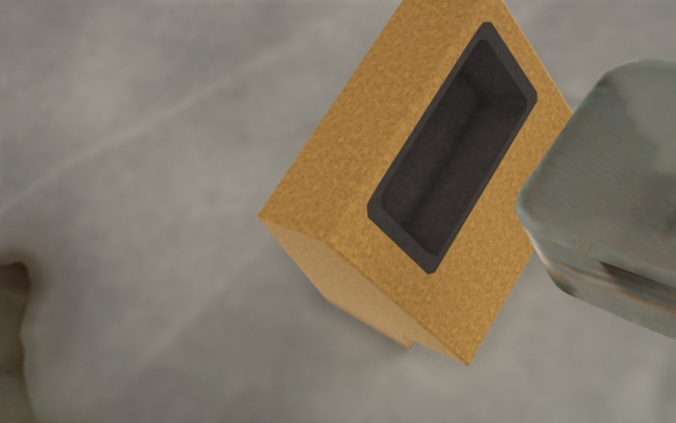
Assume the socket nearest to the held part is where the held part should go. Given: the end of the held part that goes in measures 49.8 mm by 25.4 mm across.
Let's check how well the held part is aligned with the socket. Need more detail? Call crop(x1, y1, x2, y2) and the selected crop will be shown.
crop(290, 0, 670, 380)
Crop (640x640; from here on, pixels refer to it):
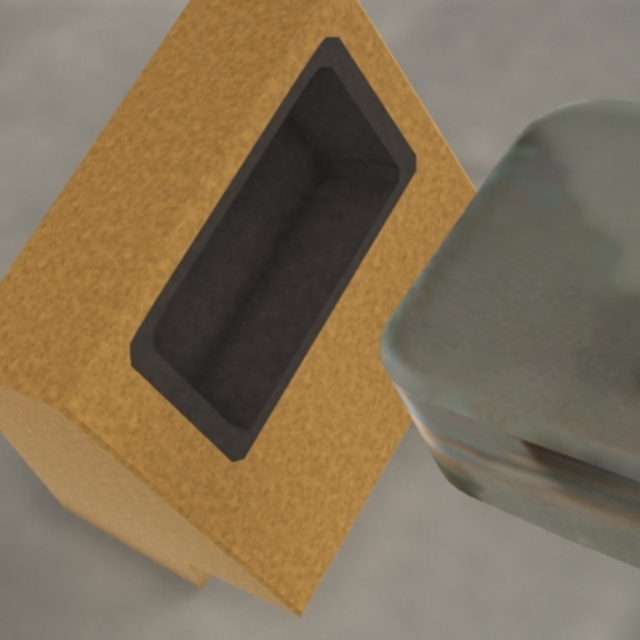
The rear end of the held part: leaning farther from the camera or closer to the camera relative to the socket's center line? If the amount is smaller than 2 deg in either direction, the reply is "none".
farther
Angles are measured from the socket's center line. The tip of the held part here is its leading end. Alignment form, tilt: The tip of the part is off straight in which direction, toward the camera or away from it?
The tip is off straight by 3.0° toward the camera.
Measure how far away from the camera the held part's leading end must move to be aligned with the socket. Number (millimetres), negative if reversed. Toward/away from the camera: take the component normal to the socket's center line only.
0
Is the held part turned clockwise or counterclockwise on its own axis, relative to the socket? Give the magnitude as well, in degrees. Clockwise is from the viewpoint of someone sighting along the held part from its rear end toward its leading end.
clockwise, 5.7 deg
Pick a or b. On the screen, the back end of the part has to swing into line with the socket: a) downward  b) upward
b
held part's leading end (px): x=477, y=283
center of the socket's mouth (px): x=284, y=250
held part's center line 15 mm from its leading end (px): x=583, y=307
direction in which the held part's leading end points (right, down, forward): [-0.64, -0.25, 0.72]
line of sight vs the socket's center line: 48.2 deg
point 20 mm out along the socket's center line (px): x=387, y=268
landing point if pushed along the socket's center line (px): x=283, y=249
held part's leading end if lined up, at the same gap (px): x=477, y=284
